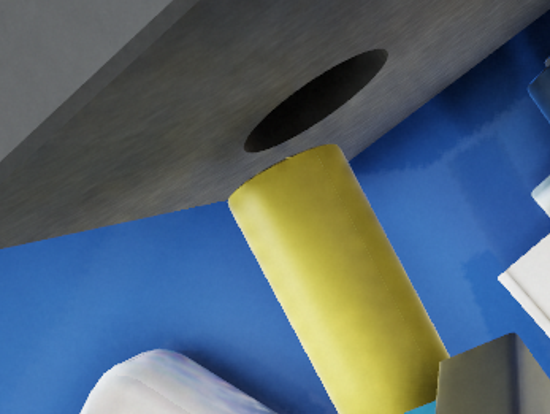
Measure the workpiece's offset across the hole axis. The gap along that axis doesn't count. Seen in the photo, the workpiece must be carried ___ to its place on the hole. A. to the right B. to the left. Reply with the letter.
A

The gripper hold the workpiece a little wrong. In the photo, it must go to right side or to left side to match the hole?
Right side

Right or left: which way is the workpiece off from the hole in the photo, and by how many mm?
Left, 6 mm

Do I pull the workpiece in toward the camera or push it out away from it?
Push it out away from the camera, 4 mm.

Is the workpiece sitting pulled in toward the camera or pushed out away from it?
Pulled in toward the camera, 4 mm.

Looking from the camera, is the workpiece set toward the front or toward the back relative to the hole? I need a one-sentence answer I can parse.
It is set toward the front.

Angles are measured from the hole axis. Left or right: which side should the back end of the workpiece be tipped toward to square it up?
Right
